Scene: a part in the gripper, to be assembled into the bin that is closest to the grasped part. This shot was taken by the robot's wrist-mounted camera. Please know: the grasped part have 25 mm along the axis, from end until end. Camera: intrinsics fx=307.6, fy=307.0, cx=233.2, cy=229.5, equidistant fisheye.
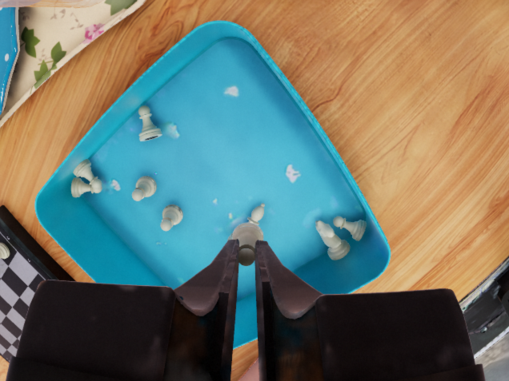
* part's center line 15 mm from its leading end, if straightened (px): [246, 250]
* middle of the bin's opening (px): [200, 236]
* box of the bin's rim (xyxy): [28, 8, 397, 365]
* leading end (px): [248, 235]
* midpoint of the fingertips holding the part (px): [246, 237]
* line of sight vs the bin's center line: 31 deg

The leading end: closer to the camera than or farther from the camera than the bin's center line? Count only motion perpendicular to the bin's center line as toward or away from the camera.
closer

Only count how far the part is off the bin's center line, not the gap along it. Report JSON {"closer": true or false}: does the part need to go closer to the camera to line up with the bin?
{"closer": false}
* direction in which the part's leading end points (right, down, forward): [0.08, -0.48, 0.87]
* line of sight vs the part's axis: 30 deg

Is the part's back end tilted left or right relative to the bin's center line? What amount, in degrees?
1 deg right

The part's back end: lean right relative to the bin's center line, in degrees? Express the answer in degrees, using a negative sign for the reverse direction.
+1
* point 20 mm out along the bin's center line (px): [193, 255]
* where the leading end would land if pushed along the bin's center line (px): [249, 224]
